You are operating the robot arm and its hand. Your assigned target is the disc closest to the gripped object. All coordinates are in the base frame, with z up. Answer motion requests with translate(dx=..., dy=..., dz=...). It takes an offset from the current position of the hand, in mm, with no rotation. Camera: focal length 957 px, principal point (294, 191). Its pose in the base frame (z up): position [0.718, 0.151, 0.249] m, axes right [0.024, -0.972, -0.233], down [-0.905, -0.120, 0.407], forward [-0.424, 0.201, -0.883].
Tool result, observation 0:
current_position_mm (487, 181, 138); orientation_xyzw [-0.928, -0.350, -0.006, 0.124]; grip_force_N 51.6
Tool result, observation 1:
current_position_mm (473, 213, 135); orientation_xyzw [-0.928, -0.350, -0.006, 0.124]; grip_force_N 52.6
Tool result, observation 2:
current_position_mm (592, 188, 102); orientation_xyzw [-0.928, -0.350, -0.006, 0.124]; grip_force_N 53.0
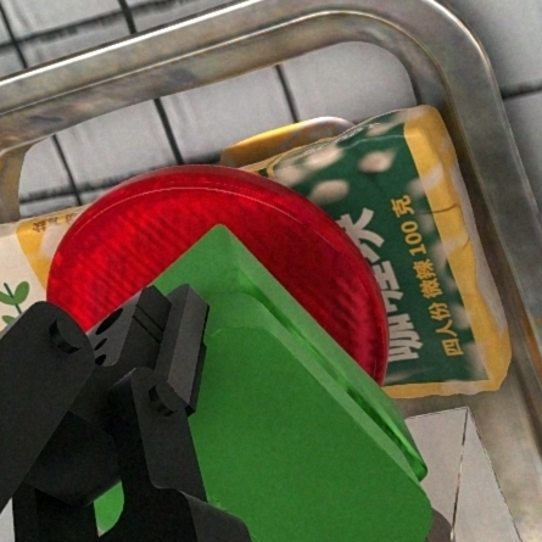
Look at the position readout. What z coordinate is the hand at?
102 mm
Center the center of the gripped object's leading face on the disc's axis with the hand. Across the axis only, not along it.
translate(dx=-8, dy=14, dz=0)
